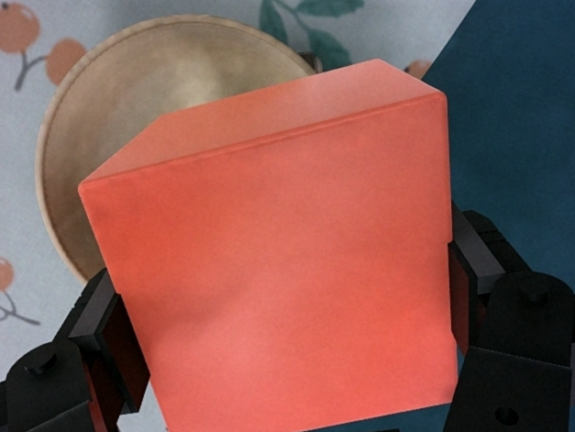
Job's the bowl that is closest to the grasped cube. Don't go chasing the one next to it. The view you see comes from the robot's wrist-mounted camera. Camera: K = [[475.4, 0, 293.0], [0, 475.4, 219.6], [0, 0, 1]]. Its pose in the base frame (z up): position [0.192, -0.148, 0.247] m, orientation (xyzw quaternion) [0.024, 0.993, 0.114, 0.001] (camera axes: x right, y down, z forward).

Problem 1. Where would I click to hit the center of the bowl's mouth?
(198, 188)

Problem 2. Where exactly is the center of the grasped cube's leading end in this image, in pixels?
(288, 195)

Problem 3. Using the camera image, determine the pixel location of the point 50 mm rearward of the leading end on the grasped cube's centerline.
(288, 267)

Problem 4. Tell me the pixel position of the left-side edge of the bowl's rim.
(42, 188)

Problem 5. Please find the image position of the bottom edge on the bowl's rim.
(204, 332)

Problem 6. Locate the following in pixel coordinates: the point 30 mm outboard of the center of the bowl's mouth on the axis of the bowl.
(179, 204)

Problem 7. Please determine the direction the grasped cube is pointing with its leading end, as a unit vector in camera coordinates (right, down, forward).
[-0.01, -0.40, 0.91]

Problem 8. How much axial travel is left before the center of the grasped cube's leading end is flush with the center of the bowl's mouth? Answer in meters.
Hard to tell from nearly end-on: about 0.0020 to 0.0210 m. A side view would help.

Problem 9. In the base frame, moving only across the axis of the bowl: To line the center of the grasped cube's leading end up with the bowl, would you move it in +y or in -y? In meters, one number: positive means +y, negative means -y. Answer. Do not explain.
-0.0024

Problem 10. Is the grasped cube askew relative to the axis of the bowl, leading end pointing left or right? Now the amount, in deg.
left, 0.5°

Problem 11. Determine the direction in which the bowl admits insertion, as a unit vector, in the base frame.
[0.00, 0.00, -1.00]

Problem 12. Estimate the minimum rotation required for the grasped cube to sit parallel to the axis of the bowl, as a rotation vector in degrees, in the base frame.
[11, 0, 0]

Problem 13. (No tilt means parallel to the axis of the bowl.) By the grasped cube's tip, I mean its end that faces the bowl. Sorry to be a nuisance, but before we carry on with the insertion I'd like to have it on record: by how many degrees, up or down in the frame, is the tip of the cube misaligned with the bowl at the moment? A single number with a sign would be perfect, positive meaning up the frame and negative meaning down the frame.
+10.7°

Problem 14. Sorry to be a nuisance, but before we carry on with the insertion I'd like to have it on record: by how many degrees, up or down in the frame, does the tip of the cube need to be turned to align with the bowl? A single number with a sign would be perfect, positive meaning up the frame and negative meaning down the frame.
-10.7°

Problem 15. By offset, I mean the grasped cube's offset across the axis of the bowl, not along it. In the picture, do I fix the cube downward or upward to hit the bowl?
Fix it upward in the picture.
